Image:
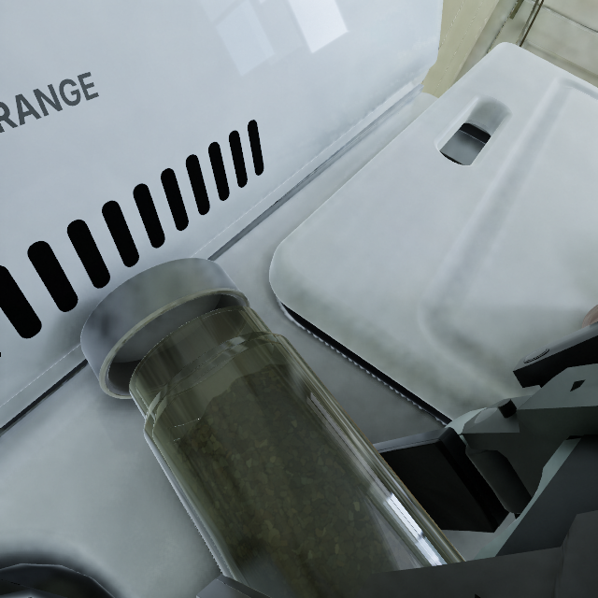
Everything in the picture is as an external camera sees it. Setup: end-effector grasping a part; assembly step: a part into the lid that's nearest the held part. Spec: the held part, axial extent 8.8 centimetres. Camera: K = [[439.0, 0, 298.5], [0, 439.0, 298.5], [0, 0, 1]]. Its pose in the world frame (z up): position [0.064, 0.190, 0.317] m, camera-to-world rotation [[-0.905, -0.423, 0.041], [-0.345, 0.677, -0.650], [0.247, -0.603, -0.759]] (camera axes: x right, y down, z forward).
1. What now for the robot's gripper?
Shift the part 2.5 mm left and 1.5 mm towards the camera. Then guide it straight in.

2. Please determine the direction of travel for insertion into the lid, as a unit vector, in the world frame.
[0.86, -0.51, 0.01]

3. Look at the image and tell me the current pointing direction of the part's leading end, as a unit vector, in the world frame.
[0.86, -0.51, -0.01]

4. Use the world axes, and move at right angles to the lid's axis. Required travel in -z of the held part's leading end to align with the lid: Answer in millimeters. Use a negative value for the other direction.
-0.6

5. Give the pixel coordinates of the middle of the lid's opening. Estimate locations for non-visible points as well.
(181, 346)

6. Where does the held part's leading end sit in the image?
(197, 354)

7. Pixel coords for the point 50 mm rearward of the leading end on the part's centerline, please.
(305, 511)

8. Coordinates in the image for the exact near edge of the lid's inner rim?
(160, 316)

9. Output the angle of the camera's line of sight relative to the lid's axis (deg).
65°

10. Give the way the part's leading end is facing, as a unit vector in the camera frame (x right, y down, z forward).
[-0.60, -0.70, 0.38]

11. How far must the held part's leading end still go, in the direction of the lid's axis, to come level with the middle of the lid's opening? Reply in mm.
4.1 mm

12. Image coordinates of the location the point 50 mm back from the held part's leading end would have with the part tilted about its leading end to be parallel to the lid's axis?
(305, 512)

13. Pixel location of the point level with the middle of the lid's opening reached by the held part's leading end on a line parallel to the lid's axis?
(190, 343)
